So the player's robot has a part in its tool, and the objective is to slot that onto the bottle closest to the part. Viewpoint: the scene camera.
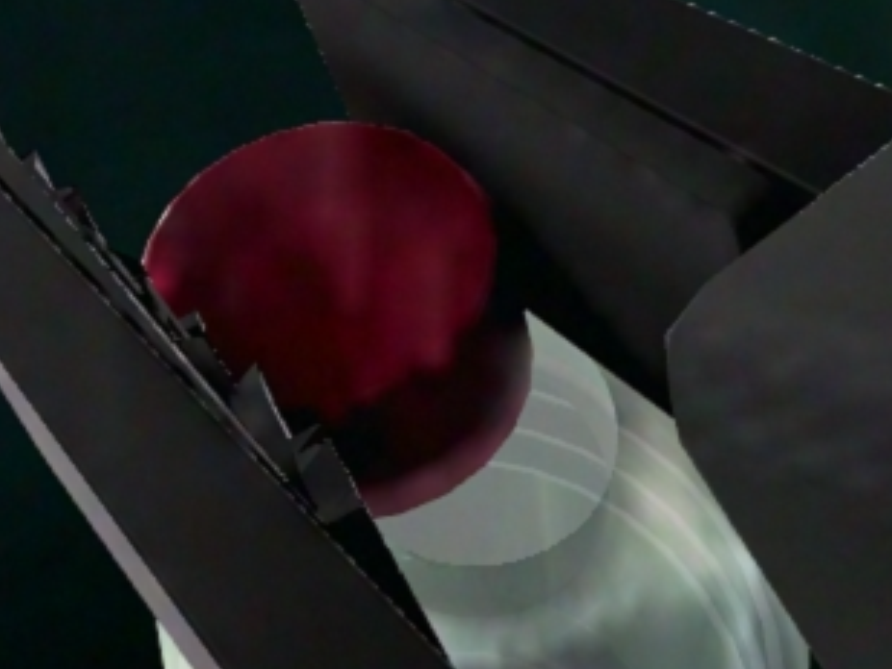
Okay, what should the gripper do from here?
Swing the part's top 8° to the right and 10° nearer to the camera, pivoting on its leading end. Move the part 8 mm to the right. Then push it straight on.
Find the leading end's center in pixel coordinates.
(355, 371)
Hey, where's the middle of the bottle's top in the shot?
(465, 422)
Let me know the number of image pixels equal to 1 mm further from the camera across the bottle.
12.5
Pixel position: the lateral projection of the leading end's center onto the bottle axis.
(463, 366)
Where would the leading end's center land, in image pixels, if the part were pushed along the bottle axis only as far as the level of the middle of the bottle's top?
(363, 426)
